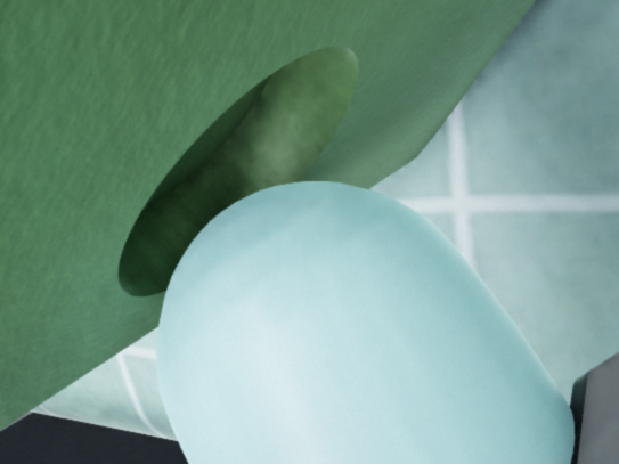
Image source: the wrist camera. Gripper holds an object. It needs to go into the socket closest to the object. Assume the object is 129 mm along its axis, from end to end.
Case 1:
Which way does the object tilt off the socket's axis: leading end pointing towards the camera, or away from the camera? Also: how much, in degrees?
5° away
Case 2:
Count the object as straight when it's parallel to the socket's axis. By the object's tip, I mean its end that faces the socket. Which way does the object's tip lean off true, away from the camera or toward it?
Away
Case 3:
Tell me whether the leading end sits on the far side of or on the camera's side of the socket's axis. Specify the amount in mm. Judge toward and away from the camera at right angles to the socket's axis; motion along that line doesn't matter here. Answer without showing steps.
2.9 mm to the far side
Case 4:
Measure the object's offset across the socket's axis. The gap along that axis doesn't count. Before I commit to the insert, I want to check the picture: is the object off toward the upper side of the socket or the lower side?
It's off toward the lower side in the picture.
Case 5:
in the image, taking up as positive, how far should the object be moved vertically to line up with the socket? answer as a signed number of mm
+2.9 mm
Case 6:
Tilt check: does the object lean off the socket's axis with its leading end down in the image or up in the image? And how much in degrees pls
12° up
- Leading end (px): (236, 213)
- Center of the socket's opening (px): (245, 180)
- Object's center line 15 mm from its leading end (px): (313, 337)
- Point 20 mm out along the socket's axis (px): (392, 325)
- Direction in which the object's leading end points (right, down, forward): [-0.51, -0.80, 0.33]
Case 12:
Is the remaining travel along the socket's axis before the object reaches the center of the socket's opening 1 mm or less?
Yes
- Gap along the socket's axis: 0.9 mm
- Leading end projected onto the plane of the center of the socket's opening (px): (230, 207)
